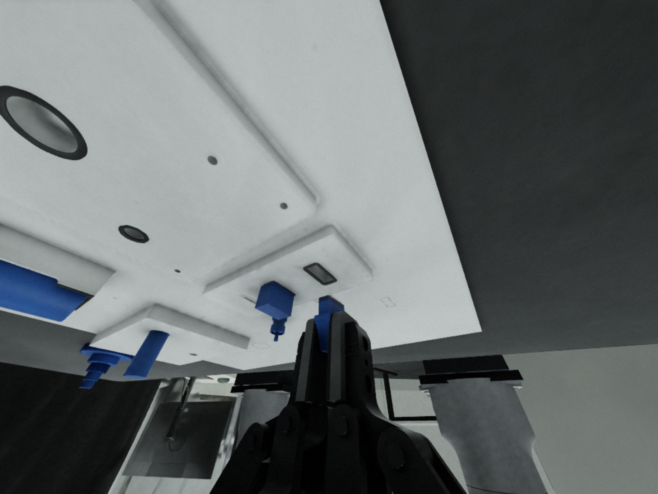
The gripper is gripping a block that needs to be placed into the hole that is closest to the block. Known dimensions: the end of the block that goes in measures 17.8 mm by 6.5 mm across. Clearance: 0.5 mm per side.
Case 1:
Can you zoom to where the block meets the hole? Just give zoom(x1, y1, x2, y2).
zoom(300, 230, 400, 330)
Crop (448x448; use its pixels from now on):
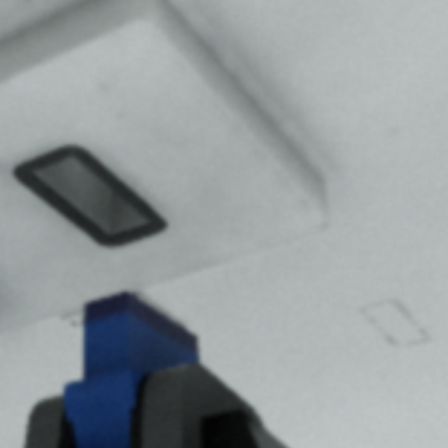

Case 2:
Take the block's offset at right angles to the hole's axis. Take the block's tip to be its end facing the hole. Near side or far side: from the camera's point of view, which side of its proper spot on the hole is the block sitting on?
Far side

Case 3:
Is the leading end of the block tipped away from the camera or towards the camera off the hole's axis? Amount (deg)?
Towards, 5°

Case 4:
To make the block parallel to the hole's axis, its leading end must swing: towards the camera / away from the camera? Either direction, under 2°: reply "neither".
Away

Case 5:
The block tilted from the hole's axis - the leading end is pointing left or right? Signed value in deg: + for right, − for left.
-2

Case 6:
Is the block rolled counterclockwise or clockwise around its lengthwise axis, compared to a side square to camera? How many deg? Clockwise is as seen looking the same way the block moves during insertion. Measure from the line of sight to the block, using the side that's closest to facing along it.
Counterclockwise, 32°

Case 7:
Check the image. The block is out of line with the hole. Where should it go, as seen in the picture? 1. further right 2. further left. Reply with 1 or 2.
2
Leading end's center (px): [143, 320]
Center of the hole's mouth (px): [92, 200]
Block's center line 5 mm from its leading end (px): [144, 358]
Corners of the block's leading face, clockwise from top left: [83, 303], [127, 290], [198, 337], [157, 347]
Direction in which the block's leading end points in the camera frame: [-0.01, -0.79, 0.61]
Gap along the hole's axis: 16 mm
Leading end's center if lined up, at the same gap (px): [86, 305]
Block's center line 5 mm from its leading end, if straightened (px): [142, 357]
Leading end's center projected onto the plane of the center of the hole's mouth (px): [144, 216]
